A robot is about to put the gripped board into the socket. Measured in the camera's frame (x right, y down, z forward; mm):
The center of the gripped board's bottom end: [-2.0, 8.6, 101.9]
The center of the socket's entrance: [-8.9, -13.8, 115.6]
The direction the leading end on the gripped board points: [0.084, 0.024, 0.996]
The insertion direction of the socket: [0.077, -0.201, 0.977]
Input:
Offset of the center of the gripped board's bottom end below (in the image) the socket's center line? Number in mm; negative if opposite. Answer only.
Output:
19.2
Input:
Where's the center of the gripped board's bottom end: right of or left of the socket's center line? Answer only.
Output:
Right
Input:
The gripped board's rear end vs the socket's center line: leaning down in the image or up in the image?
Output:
Up
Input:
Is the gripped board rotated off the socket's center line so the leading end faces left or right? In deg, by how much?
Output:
1° right
